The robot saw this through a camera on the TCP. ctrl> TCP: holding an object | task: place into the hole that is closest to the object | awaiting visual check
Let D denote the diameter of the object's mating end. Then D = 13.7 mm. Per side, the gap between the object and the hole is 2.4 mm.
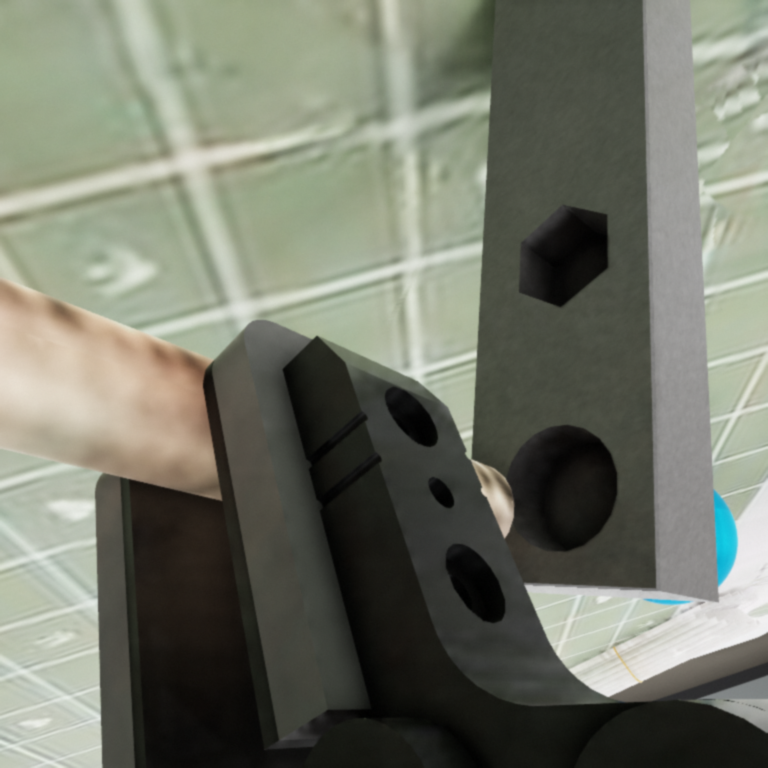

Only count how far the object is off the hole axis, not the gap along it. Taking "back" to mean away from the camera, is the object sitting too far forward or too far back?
too far back
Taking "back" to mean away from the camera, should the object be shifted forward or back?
forward
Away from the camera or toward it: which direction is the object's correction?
Toward the camera.
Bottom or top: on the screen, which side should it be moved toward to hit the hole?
top
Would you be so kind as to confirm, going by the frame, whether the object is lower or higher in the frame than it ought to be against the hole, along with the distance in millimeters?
Lower, 6.8 mm
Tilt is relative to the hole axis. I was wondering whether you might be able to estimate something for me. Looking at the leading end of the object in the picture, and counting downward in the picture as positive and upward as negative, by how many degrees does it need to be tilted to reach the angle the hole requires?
-1.7°
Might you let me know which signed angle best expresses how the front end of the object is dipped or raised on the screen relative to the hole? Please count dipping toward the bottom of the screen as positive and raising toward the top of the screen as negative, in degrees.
+1.7°
